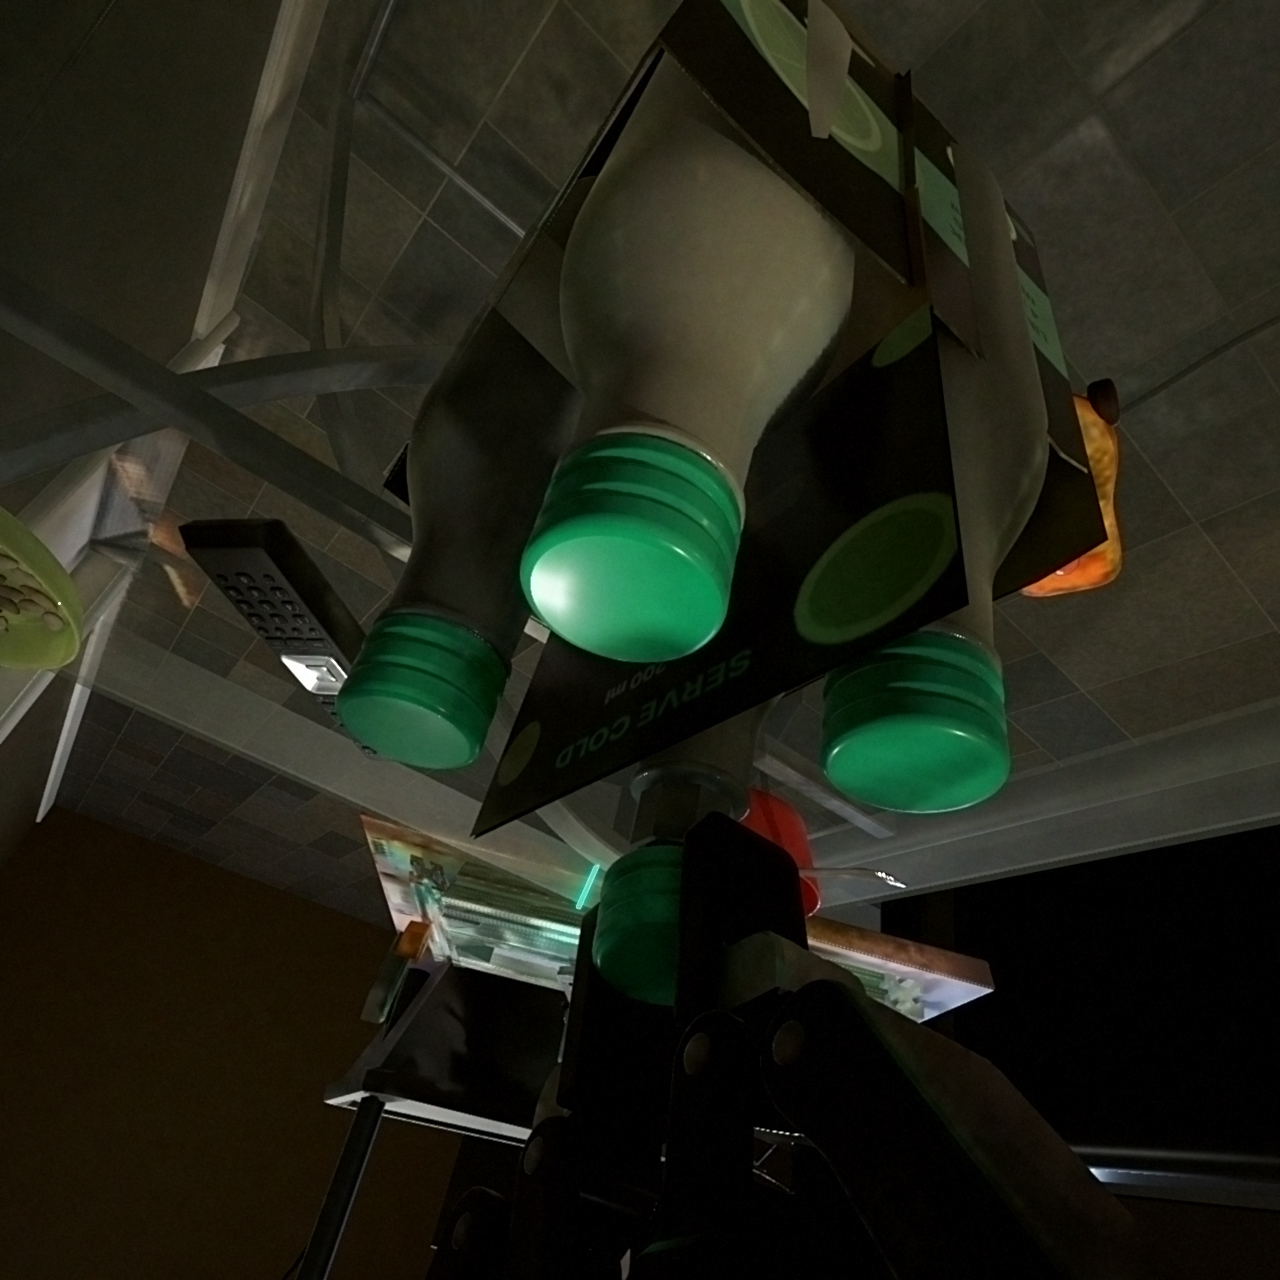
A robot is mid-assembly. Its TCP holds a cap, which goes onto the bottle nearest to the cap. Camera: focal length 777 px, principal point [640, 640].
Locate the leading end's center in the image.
[671, 890]
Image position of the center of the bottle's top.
[678, 858]
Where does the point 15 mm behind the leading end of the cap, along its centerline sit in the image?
[666, 965]
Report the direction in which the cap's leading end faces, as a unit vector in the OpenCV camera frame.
[0.09, -0.58, 0.81]
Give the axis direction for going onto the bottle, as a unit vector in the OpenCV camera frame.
[0.19, -0.77, 0.60]
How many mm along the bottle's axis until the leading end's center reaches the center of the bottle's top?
10 mm
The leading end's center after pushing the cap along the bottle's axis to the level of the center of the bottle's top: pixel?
[680, 839]
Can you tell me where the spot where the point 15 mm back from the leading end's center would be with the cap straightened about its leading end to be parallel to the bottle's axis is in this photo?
[656, 975]
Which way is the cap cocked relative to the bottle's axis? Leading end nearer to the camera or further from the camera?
further
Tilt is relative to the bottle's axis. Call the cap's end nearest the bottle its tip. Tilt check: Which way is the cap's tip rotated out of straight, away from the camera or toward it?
The tip is rotated 17° away from the camera.
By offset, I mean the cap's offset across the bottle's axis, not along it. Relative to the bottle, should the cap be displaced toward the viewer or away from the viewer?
Away from the viewer
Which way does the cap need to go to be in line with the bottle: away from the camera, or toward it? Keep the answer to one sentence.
It needs to go away from the camera.
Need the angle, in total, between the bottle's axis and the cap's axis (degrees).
17 degrees
